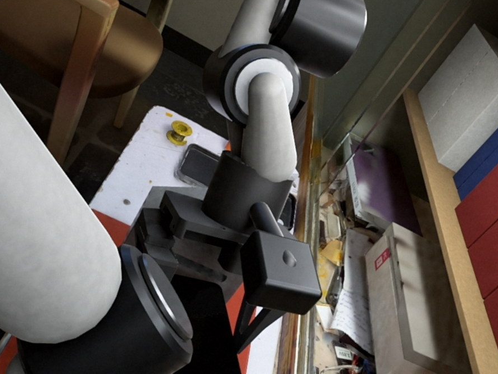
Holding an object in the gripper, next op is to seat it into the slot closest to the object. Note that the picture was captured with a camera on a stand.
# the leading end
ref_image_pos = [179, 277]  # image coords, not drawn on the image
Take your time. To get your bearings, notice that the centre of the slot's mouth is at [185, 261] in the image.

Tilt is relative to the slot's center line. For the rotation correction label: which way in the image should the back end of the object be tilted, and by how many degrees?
Left, 17°

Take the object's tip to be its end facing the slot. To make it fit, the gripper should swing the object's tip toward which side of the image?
Right

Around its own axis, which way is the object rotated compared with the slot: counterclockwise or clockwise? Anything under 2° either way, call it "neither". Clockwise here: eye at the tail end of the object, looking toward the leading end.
neither

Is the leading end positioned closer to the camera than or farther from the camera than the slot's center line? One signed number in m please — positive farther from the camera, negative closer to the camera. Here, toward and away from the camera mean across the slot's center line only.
0.0018

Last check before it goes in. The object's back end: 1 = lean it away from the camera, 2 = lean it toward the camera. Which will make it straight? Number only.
1

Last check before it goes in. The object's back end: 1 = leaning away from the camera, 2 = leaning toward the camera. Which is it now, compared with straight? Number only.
2
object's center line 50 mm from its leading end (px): [185, 321]
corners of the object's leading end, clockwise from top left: [141, 265], [218, 282], [215, 288], [138, 271]
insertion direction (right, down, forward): [0.05, -0.54, 0.84]
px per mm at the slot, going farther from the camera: 0.8
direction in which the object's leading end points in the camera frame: [-0.26, -0.51, 0.82]
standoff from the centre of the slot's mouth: 0.0175 m
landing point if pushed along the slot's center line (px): [183, 263]
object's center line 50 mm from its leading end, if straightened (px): [165, 323]
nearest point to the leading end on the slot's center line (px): [181, 276]
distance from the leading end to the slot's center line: 0.0020 m
